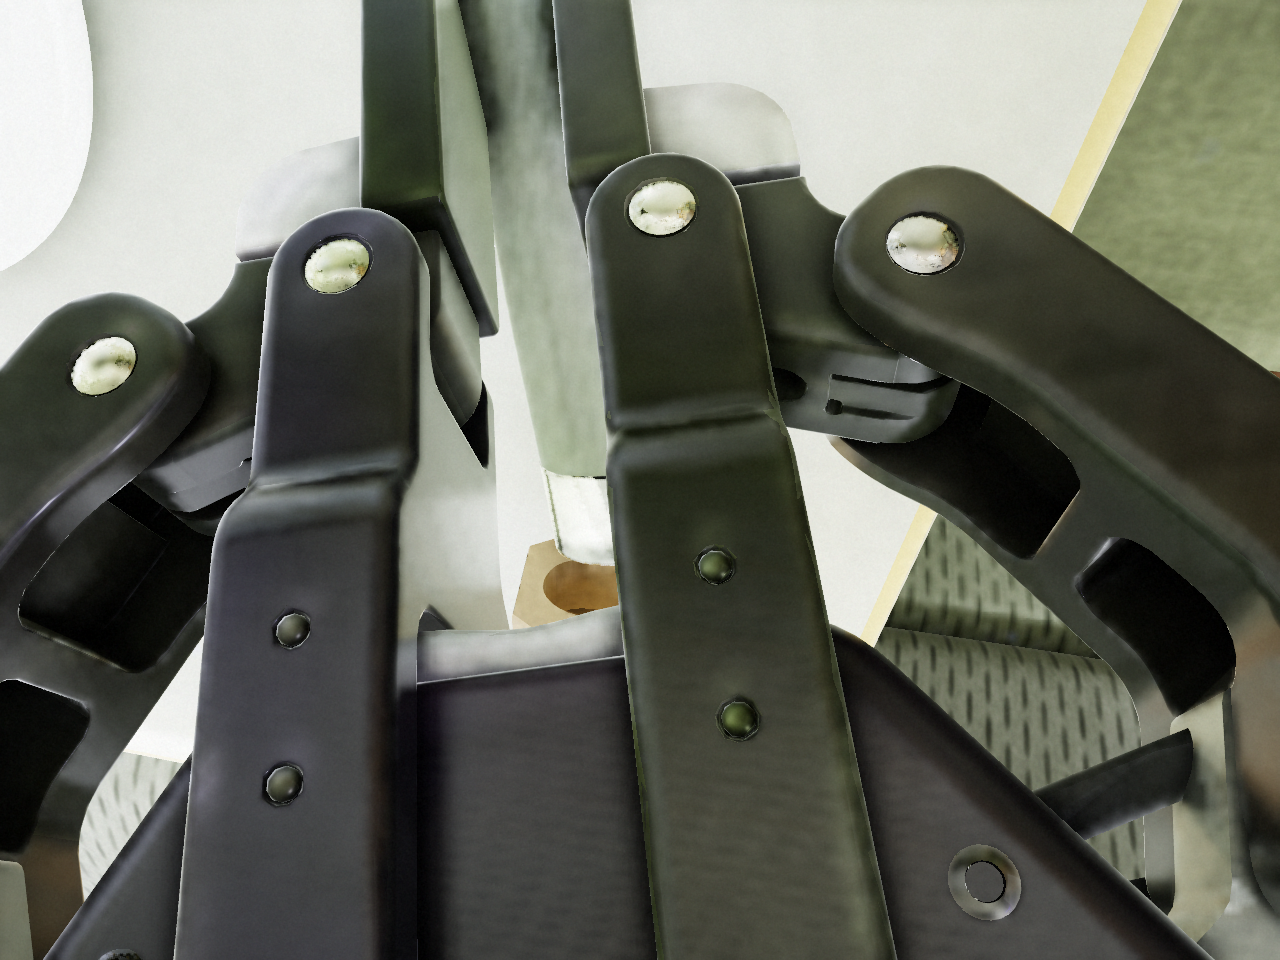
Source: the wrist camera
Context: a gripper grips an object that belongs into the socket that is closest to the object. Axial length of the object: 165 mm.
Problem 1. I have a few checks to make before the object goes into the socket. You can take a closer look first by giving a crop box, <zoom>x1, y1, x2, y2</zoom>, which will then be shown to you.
<zoom>330, 70, 1020, 760</zoom>
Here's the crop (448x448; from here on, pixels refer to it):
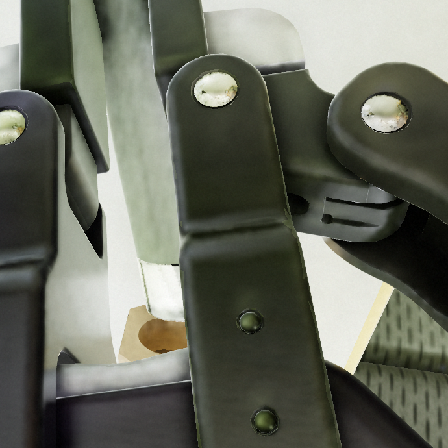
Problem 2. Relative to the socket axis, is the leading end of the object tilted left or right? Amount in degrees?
10 deg right
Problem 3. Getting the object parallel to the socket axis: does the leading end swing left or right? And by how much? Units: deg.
10 deg left
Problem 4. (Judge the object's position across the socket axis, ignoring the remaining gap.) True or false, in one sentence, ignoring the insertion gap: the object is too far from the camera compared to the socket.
False, it is not too far from the camera.
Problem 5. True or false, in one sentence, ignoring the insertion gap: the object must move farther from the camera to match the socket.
True, it must move farther from the camera.
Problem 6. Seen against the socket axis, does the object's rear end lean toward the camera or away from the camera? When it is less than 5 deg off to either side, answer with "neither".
Away
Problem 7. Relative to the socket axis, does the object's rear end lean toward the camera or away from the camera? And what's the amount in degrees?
14 deg away
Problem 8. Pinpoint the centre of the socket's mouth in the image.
[171, 336]
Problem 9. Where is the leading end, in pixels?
[181, 311]
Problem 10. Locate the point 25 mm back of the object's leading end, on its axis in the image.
[165, 219]
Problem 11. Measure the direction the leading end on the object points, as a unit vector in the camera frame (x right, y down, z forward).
[0.12, 0.81, 0.57]
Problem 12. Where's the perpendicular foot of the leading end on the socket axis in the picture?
[173, 299]
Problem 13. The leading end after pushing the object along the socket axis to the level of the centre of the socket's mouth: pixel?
[179, 348]
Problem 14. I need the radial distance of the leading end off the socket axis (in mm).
4.0
